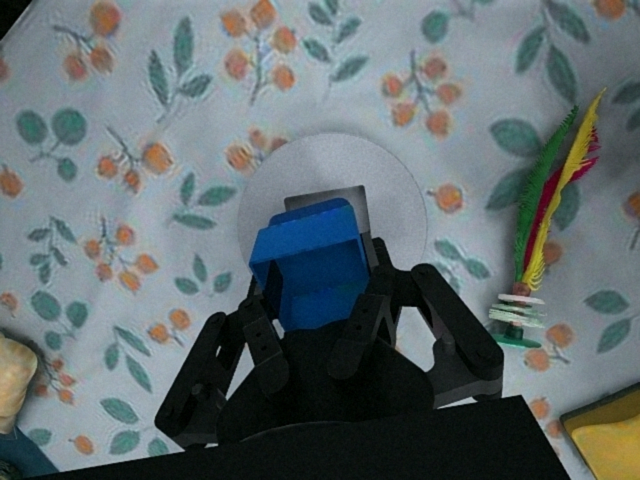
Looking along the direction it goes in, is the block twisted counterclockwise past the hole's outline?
Yes.
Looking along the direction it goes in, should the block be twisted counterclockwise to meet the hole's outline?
No.
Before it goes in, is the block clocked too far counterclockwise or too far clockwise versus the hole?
counterclockwise
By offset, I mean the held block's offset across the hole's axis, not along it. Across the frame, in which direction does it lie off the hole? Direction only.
left
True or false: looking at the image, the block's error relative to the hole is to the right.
False
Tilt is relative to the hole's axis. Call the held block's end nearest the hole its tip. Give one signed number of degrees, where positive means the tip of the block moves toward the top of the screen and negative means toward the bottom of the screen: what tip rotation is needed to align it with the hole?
-22
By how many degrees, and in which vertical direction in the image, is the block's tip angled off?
22° up
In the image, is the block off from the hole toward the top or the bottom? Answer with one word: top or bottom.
bottom
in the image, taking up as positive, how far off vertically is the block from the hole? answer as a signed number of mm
-5 mm
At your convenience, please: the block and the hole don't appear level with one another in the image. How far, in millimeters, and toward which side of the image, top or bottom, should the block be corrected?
Toward the top, 5 mm
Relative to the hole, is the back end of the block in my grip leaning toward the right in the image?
Yes
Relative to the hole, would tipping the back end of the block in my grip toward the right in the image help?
No
